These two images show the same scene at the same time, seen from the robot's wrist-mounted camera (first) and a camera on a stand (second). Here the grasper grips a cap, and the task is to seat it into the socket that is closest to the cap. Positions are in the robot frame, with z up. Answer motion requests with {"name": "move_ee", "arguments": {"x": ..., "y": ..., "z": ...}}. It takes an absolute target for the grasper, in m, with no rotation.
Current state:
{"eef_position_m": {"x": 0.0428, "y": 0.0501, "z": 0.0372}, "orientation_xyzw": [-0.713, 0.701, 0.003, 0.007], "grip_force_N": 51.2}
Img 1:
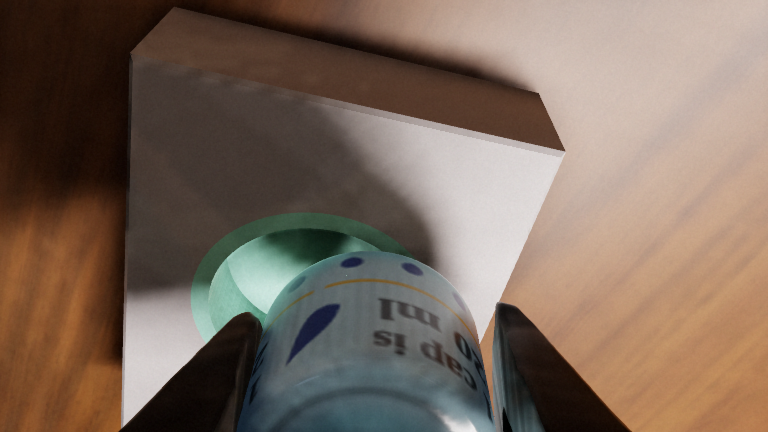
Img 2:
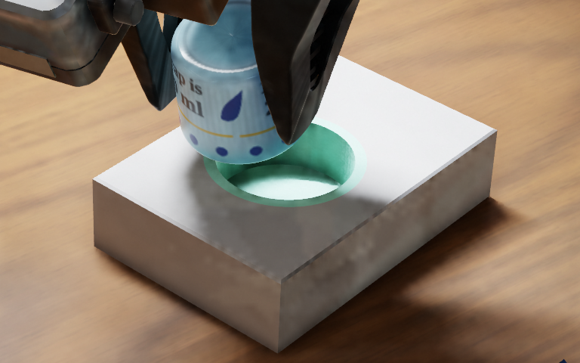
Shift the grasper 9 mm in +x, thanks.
{"name": "move_ee", "arguments": {"x": 0.0518, "y": 0.0501, "z": 0.0372}}
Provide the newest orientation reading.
[-0.713, 0.701, 0.003, 0.007]
